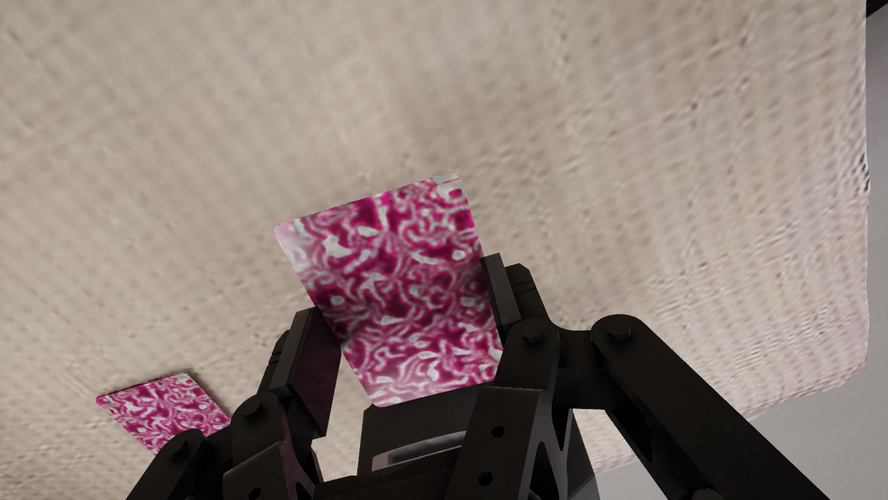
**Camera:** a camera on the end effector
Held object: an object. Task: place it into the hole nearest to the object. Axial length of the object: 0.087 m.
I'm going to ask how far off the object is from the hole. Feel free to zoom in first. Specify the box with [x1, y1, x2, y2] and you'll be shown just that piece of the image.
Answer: [320, 90, 730, 500]
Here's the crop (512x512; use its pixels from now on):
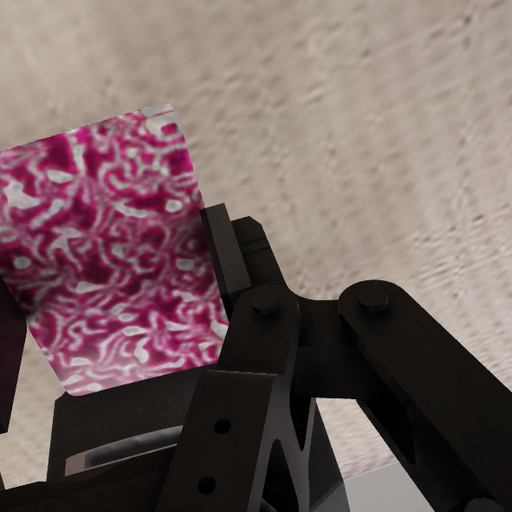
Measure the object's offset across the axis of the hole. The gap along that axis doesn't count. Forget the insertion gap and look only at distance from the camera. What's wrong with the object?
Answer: Too far from the camera.
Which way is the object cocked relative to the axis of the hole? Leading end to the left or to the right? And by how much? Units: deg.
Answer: 1 degree left
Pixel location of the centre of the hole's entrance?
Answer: [177, 434]
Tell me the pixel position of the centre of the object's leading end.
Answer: [158, 376]
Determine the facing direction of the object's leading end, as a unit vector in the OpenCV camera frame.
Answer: [0.29, 0.80, 0.53]
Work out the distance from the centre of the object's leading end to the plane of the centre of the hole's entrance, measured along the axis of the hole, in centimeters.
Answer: 2.19
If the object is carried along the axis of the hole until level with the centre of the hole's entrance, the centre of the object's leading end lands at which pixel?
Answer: [177, 417]
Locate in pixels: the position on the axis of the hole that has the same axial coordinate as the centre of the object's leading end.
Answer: [158, 392]
